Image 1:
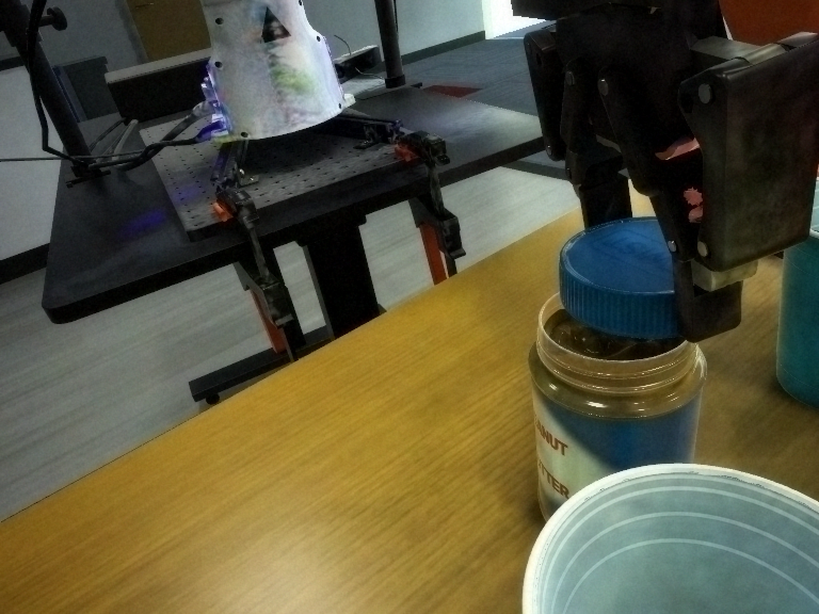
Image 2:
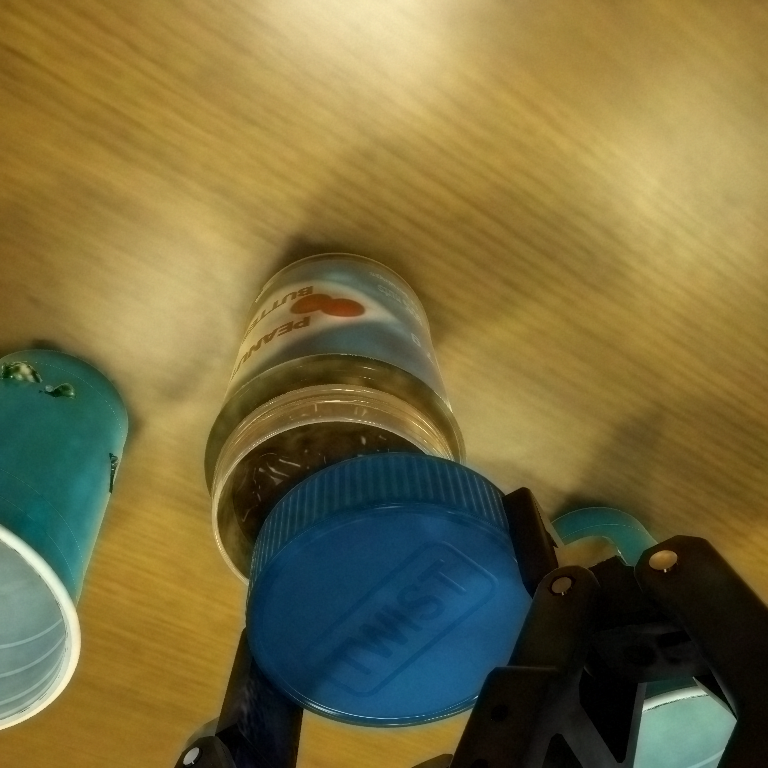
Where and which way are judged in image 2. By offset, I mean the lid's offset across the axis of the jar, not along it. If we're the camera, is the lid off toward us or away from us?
away from us
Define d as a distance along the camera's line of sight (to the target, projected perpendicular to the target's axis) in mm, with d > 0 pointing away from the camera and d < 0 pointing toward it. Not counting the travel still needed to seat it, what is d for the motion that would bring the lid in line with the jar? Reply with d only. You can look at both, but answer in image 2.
-12.2
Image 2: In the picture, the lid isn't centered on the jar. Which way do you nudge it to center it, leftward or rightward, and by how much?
Leftward, 13.8 mm
